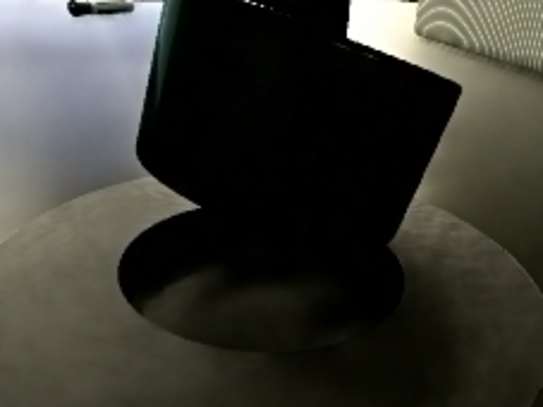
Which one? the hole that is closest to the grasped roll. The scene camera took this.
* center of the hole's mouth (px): (263, 259)
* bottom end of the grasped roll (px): (269, 186)
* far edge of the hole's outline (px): (265, 202)
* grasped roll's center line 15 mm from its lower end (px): (297, 101)
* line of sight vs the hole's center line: 59.7 degrees
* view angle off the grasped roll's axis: 74.6 degrees
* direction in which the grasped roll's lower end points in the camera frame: [-0.31, 0.84, 0.44]
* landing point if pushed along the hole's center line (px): (267, 233)
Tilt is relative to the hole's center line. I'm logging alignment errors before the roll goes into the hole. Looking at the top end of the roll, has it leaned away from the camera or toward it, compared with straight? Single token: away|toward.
away
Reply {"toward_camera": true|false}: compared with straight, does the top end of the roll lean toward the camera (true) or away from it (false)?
{"toward_camera": false}
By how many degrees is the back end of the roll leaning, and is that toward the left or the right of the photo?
15.4°, toward the right.
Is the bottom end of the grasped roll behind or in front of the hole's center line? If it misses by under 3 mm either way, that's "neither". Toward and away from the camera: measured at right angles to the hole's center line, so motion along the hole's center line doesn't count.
behind
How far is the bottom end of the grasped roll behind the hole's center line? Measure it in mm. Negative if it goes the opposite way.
9.9
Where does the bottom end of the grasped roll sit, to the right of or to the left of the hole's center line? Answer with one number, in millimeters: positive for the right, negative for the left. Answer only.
0.7
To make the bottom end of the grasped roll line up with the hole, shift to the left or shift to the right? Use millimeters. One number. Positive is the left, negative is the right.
0.7
